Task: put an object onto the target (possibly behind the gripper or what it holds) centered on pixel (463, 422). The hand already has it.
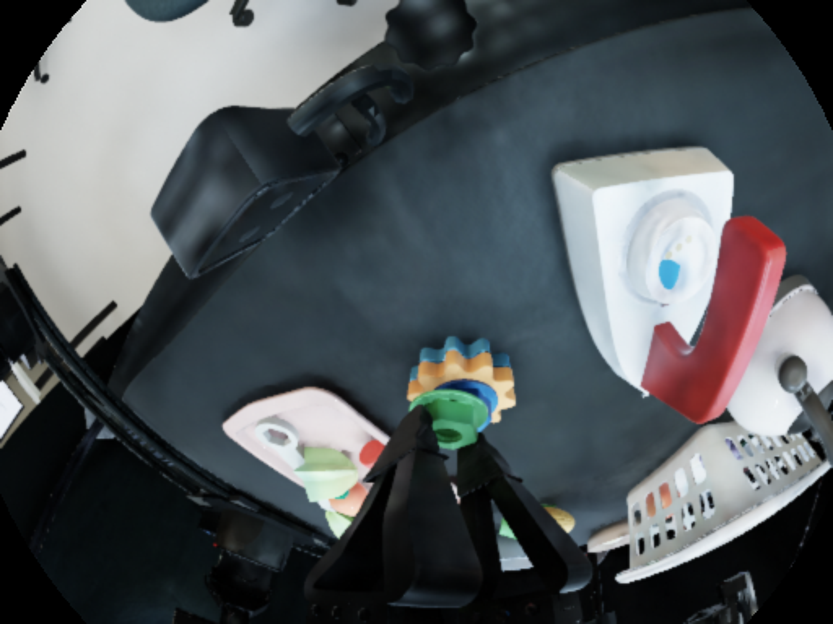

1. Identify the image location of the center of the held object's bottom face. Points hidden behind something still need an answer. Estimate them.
[448, 411]

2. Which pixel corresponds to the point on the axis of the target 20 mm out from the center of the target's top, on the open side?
[463, 459]

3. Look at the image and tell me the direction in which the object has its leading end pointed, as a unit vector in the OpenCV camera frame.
[0.13, -0.64, 0.76]

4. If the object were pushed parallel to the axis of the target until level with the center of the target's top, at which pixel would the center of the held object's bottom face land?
[448, 408]

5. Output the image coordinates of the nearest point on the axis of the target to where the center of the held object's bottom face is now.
[463, 424]

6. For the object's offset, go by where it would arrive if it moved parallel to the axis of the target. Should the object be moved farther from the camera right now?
Yes

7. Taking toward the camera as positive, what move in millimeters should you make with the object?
-11 mm

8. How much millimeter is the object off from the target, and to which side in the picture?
7 mm to the left

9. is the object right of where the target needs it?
no

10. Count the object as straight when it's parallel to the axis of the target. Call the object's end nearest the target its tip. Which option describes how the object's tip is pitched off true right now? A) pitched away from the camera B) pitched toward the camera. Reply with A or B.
B

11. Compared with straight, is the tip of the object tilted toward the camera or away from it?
The tip is tilted 4° toward the camera.

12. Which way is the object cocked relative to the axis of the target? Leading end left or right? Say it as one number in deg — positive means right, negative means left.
3

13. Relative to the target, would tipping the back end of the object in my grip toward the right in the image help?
Yes
